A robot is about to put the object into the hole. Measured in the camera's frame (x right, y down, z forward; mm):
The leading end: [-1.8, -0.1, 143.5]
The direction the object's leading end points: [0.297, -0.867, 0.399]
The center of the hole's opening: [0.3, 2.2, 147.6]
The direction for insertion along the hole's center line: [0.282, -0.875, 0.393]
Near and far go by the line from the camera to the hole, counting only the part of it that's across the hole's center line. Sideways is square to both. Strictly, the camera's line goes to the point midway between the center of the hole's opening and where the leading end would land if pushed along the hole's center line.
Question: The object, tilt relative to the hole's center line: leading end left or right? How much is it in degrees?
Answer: 1° right

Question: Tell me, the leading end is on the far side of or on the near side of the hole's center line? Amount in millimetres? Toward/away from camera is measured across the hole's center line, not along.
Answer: 4.4 mm to the near side

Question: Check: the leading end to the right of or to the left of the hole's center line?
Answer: left

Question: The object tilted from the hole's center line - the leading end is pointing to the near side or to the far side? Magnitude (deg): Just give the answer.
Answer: 0°
